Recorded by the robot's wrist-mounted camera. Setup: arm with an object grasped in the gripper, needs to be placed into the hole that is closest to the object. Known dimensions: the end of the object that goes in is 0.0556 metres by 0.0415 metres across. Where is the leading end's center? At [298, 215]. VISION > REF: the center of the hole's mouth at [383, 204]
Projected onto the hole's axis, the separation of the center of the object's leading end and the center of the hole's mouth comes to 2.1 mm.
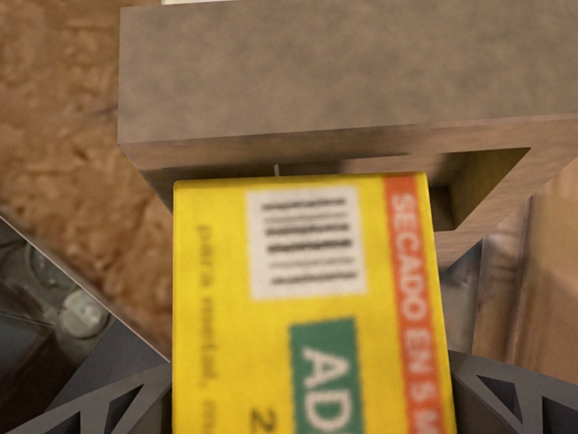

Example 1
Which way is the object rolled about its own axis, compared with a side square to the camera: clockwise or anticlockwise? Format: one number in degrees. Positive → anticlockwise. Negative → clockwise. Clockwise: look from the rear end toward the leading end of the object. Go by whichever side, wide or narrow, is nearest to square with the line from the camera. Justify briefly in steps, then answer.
Across its leading end, its midline runs from [198, 222] to [398, 208]
Square to the camera, that would run from [199, 222] to [398, 208]
So it's rolled about 1° clockwise
Final answer: -1
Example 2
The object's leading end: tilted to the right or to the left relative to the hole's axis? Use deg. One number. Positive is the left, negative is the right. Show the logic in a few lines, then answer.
Leading end at [298, 215]
30 mm back along its center line: [309, 366]
If it were straight, that would be at [309, 366]
The difference has a component of 0.4 px to the right
At about 5.23 px/mm, that's 0.4 / 5.23 = 0.1 mm
Its rear end leans asin(0.1 / 30) = 0° that way
Final answer: 0
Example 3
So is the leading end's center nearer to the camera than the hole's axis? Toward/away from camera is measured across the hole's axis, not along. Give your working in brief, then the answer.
Leading end at [298, 215], hole at [383, 204]
Gap along the axis ≈ 2.1 mm
Pushed straight in, it lands at [298, 205]
Its miss has a component of 6.4 px nearer to the camera
Scale that way ≈ 1.33 px/mm
Offset = 6.4 / 1.33 = 4.8 mm
Final answer: yes
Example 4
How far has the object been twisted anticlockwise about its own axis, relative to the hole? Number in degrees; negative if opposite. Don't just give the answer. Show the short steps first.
Across its leading end, its midline runs from [198, 222] to [398, 208]
Matched to the hole, that would run from [199, 222] to [398, 208]
So it's rolled about 1° clockwise
Final answer: -1
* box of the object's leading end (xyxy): [172, 162, 424, 250]
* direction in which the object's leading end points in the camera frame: [-0.07, -0.95, 0.30]
